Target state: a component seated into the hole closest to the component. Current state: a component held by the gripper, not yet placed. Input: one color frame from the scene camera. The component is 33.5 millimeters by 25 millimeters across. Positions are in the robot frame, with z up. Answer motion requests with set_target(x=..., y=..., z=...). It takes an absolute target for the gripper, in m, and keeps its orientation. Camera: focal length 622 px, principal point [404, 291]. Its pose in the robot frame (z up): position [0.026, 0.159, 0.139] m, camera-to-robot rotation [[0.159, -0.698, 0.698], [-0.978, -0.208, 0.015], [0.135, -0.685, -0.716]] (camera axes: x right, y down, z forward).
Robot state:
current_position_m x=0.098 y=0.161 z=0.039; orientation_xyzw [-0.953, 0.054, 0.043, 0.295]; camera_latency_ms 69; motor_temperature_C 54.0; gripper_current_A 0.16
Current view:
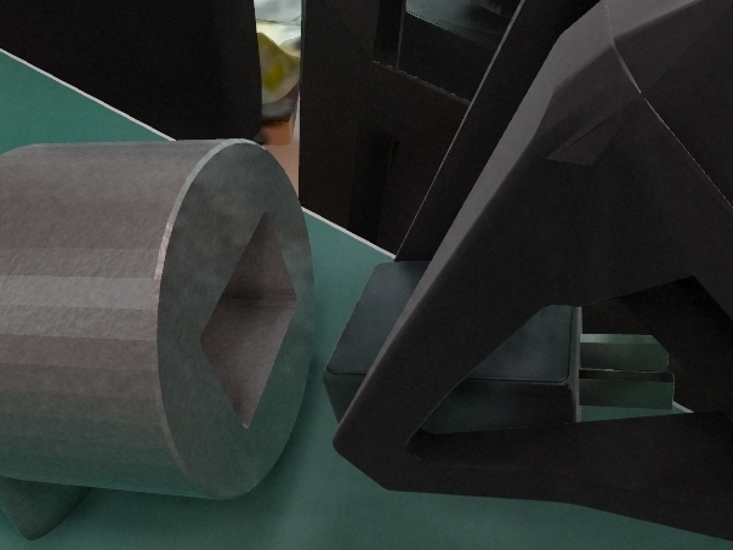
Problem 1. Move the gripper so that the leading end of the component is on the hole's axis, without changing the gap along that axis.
set_target(x=0.100, y=0.163, z=0.048)
